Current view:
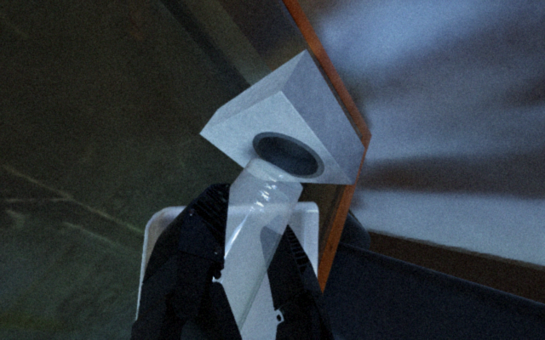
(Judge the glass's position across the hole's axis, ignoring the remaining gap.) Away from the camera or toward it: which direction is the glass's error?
Away from the camera.

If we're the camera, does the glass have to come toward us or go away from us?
toward us

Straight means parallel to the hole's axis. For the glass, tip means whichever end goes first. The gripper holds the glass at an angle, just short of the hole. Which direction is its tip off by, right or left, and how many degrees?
Right, 4 degrees

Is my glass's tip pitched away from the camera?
No.

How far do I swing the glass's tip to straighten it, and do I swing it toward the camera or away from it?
9°, away from the camera

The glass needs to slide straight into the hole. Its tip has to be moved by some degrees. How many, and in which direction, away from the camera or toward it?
9 degrees, away from the camera.

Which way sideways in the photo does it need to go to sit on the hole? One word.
right
